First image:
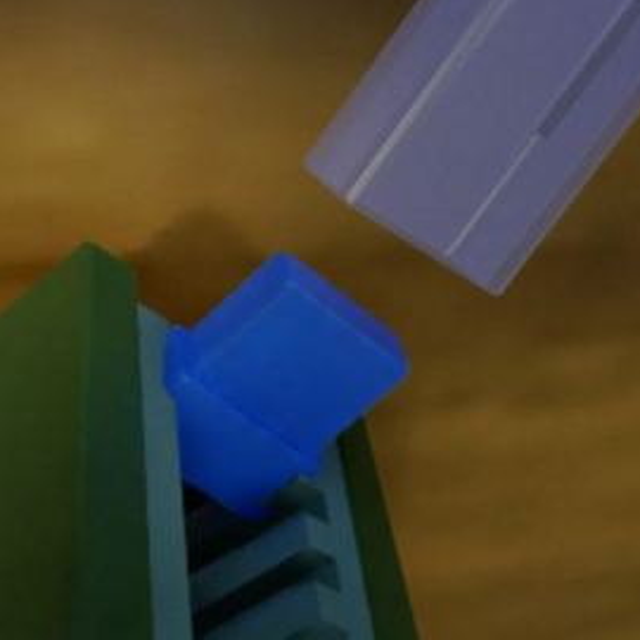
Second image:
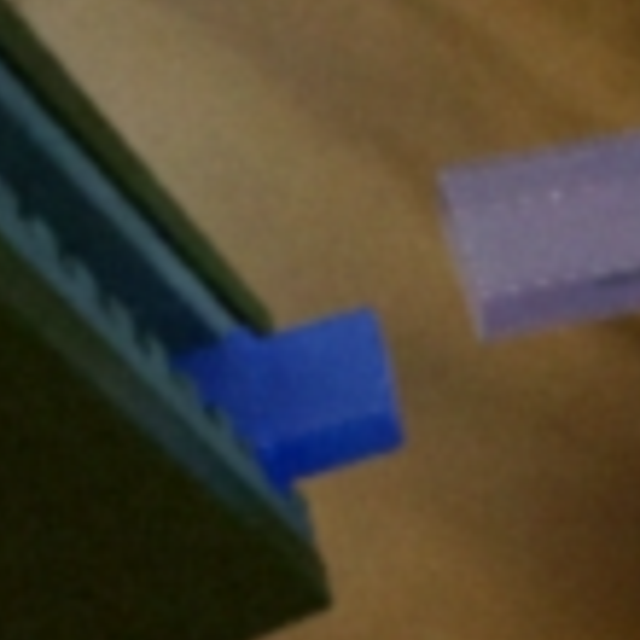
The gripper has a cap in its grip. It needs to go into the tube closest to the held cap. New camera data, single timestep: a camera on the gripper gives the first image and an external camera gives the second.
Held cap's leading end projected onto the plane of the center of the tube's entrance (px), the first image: (409, 226)
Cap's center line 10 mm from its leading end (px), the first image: (215, 426)
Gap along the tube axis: 5.4 mm
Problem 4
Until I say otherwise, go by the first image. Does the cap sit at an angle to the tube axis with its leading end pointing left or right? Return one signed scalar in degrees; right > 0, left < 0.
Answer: 11
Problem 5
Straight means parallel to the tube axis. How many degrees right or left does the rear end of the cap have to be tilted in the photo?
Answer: 11° right.
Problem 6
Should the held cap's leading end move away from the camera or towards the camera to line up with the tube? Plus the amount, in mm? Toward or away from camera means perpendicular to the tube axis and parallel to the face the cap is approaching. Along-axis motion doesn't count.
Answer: 6.3 mm towards
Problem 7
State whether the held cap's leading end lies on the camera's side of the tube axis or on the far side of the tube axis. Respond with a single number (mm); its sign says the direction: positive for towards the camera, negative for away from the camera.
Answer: -6.3
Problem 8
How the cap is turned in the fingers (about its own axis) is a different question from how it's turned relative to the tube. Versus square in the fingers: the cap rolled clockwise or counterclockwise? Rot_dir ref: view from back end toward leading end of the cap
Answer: Counterclockwise
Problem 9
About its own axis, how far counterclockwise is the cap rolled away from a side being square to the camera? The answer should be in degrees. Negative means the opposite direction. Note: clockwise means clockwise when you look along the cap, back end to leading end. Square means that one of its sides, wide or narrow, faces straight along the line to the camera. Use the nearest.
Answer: -34
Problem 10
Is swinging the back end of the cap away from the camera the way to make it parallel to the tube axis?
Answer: No
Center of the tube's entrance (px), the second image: (459, 255)
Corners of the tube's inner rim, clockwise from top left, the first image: (310, 170), (446, 255), (488, 290), (346, 202)
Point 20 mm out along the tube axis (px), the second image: (119, 322)
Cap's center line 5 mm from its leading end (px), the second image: (307, 400)
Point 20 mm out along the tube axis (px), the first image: (156, 559)
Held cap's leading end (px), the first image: (347, 309)
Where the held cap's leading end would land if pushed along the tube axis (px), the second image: (476, 357)
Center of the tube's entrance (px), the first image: (400, 230)
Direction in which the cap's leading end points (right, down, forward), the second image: [0.96, -0.29, 0.04]
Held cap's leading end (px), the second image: (388, 375)
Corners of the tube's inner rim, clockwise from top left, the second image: (439, 175), (479, 297), (479, 336), (439, 214)
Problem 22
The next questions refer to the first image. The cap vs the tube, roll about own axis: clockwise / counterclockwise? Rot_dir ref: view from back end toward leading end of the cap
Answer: Counterclockwise
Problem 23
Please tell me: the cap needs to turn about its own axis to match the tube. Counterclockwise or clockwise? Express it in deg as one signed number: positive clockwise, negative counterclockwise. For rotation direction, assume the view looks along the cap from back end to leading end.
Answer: 8
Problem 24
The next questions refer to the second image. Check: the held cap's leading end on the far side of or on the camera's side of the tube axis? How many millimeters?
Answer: 1.4 mm to the far side
